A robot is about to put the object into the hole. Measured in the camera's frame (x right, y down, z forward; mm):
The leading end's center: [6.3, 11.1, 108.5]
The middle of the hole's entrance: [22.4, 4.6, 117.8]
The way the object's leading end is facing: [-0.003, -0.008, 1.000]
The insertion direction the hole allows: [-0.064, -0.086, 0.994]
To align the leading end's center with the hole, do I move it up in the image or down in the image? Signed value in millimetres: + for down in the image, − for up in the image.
-6
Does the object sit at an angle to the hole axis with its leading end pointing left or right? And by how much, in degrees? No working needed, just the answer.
right, 3°
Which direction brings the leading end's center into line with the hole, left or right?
right
